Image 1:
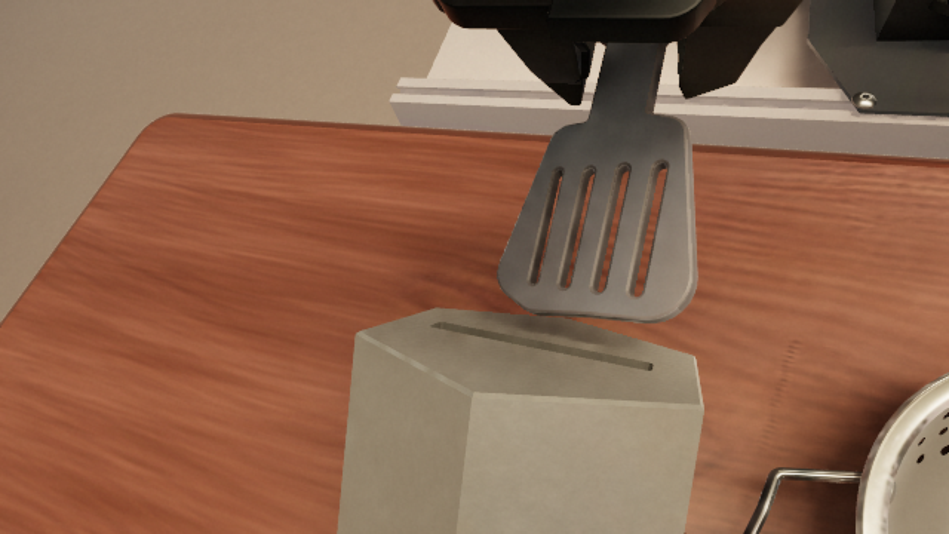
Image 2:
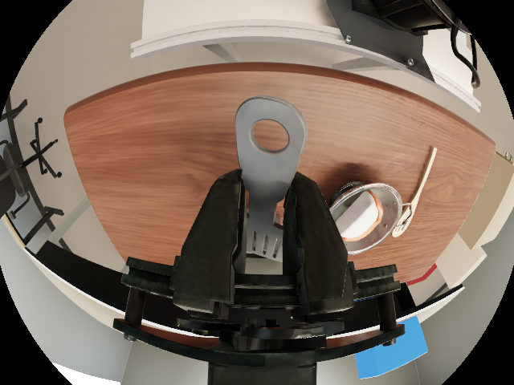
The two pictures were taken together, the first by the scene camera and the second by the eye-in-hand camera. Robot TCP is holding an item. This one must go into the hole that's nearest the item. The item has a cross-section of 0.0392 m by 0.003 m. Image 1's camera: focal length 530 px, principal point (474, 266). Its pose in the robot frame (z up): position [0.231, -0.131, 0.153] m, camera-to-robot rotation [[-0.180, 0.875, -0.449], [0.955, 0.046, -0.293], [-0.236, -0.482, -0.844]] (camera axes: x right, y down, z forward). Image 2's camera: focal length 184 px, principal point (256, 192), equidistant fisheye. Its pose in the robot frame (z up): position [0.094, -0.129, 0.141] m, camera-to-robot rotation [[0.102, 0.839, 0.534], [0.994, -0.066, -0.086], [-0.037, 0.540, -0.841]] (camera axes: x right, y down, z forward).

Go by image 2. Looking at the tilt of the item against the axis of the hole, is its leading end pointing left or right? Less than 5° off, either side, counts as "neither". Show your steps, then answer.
Leading end at (259, 254)
50 mm back along its center line: (263, 208)
If it were straight, that would be at (258, 242)
The difference has a component of 4.7 px right
At about 2.3 px/mm, that's 4.7 / 2.3 = 2.0 mm
Its rear end leans asin(2.0 / 50) = 2° that way, so its leading end points left
Final answer: neither
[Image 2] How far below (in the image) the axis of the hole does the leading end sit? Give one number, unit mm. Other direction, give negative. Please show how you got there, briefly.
Leading end at (259, 254), hole at (249, 253)
Gap along the axis ≈ 5.9 mm
Pushed straight in, it lands at (259, 254)
Its miss has a component of 1.3 px toward the bottom of the picture
Scale that way ≈ 1.38 px/mm
Offset = 1.3 / 1.38 = 0.9 mm
Final answer: 0.9
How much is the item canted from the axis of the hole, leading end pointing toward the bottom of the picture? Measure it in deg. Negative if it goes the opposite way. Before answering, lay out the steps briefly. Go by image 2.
Leading end at (259, 254)
50 mm back along its center line: (263, 208)
If it were straight, that would be at (258, 242)
The difference has a component of 35.8 px toward the top of the picture
At about 2.21 px/mm, that's 35.8 / 2.21 = 16.2 mm
Its rear end leans asin(16.2 / 50) = 19° that way, so its leading end points toward the bottom of the picture
Final answer: 19
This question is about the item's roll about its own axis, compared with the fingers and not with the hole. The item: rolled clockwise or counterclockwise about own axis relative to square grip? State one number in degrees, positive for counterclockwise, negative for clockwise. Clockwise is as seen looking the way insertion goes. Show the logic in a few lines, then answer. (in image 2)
Across its leading end, its midline runs from (241, 247) to (277, 260)
Square in the fingers, that would run from (239, 253) to (278, 254)
So it's rolled about 20° clockwise
Final answer: -20
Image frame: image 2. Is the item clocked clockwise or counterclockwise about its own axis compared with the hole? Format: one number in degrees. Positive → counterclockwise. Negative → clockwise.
-20
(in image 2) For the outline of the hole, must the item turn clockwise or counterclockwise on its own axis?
Counterclockwise
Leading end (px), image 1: (576, 320)
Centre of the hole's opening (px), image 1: (535, 344)
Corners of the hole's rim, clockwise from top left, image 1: (427, 326), (440, 321), (653, 363), (652, 371)
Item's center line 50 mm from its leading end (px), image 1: (629, 78)
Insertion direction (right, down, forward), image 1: [-0.11, 0.99, 0.10]
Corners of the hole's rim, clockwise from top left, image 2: (220, 247), (278, 250), (278, 258), (219, 255)
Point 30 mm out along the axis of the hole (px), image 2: (246, 248)
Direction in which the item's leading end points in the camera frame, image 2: [-0.03, 0.69, 0.72]
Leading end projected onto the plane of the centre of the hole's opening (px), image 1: (572, 352)
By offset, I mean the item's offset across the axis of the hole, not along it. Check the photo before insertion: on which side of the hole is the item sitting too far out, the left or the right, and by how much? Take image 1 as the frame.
The right, 6.9 mm
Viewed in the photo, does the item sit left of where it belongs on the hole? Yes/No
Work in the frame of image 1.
No
